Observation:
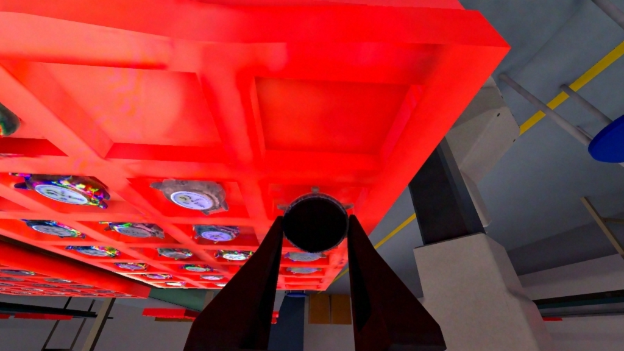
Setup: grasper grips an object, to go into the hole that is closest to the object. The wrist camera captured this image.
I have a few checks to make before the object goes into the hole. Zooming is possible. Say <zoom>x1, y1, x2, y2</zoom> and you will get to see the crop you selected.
<zoom>220, 120, 410, 310</zoom>
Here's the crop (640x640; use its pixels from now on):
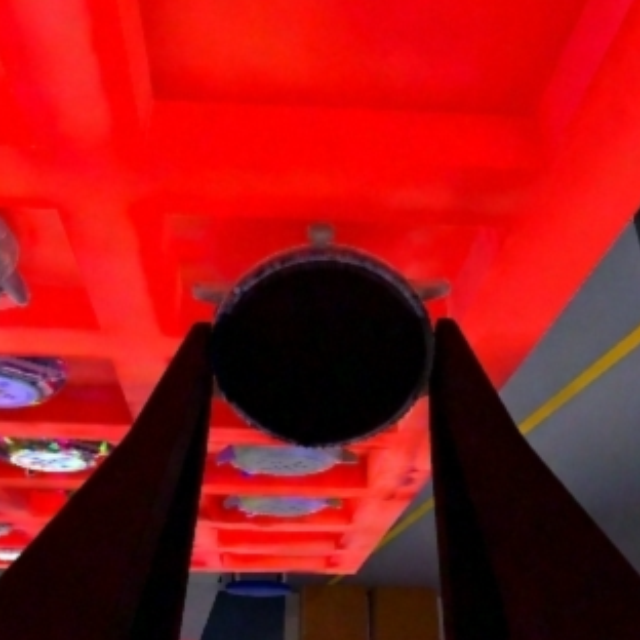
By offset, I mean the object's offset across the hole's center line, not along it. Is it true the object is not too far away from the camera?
Yes
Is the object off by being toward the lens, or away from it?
Toward the lens, 6.2 mm.
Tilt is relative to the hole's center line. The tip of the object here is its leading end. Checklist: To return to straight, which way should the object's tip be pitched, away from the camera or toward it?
The tip should be pitched 39° toward the camera.
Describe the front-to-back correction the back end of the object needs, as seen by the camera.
Leaning away from the camera
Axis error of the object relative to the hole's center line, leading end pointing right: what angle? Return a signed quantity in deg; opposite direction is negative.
-1
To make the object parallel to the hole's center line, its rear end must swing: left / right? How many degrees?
Left, 1 deg
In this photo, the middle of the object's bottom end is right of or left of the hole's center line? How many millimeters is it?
Left, 0.4 mm
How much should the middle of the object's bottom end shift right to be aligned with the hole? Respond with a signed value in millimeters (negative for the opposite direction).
0.4
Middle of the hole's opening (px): (323, 285)
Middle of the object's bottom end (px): (321, 329)
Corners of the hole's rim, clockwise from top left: (152, 211), (513, 226), (452, 341), (176, 331)
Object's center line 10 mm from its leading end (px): (322, 354)
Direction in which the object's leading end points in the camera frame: [-0.01, -0.30, 0.96]
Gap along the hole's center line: 13.0 mm
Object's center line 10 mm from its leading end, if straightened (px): (321, 377)
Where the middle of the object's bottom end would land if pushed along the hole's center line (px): (321, 272)
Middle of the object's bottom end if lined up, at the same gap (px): (323, 341)
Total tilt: 39 deg
